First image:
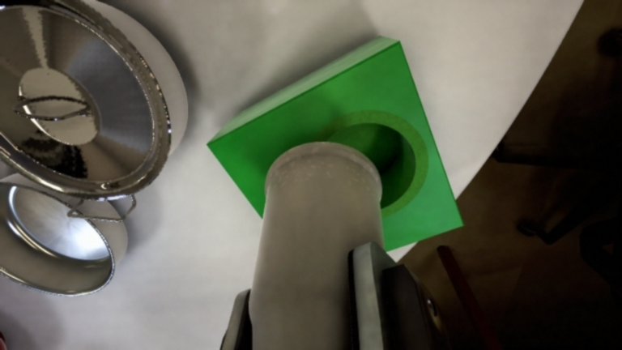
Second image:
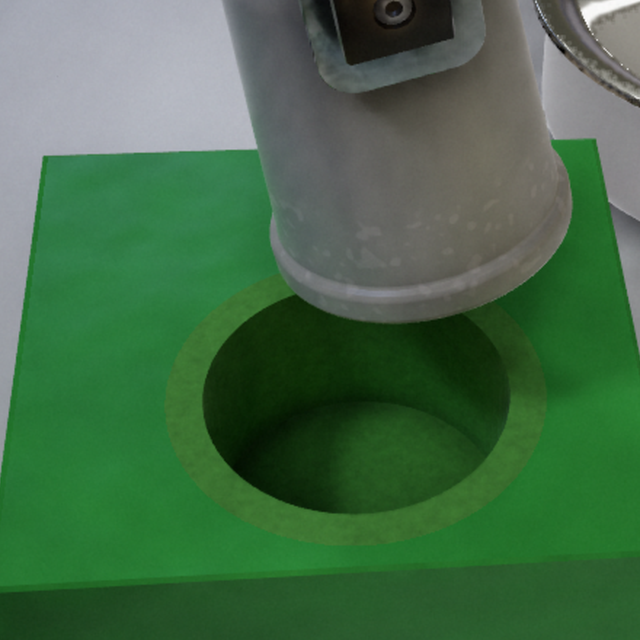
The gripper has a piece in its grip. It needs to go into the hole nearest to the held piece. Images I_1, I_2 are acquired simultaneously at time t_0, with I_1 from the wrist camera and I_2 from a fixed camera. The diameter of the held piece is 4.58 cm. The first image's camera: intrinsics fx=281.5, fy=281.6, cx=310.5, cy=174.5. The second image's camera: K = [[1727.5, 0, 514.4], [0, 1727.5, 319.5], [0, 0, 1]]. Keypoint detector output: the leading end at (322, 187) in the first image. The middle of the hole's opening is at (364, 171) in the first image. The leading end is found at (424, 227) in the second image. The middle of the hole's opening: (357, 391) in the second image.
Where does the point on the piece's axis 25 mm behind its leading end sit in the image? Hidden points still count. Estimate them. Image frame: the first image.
(321, 238)
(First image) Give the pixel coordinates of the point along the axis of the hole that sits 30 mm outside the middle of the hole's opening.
(374, 209)
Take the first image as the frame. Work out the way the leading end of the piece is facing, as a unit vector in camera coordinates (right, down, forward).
[0.05, -0.66, 0.75]
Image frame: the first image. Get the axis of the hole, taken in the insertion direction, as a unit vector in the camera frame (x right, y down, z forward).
[0.04, -0.48, 0.88]
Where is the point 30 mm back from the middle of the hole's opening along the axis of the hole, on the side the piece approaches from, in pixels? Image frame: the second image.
(352, 250)
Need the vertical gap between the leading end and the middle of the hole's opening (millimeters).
19.0
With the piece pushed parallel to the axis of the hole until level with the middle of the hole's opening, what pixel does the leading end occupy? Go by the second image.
(423, 314)
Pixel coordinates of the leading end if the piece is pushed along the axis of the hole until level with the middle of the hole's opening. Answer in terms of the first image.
(323, 166)
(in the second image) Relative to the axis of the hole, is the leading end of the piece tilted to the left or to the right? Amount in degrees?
11° right
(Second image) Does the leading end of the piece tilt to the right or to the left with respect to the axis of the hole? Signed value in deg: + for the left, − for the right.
-11
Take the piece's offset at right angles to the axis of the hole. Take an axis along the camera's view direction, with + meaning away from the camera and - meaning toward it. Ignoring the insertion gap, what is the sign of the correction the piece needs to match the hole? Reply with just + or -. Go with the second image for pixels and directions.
-
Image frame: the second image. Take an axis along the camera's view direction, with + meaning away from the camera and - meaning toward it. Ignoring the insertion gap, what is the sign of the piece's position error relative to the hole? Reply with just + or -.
+
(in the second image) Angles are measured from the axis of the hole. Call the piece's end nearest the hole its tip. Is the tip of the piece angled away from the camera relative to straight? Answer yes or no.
no
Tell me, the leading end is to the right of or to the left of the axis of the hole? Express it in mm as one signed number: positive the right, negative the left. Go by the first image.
-18.5
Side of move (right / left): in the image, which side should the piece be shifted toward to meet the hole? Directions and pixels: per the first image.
Right
